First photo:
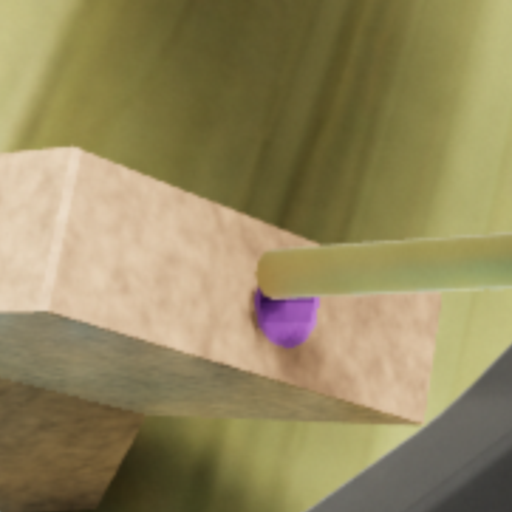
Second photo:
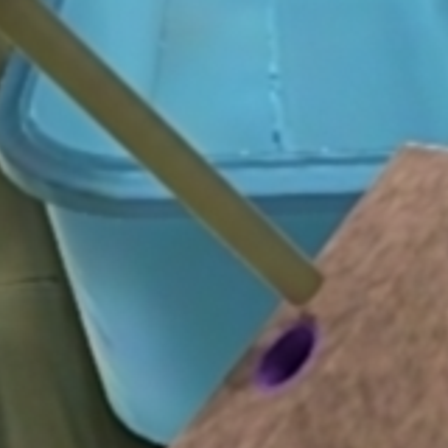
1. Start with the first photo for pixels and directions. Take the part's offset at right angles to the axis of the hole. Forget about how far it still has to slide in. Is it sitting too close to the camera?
Yes
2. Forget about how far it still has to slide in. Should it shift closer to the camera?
No
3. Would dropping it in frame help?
Yes
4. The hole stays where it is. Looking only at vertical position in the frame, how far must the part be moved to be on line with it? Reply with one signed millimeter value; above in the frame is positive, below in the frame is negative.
-2.7 mm
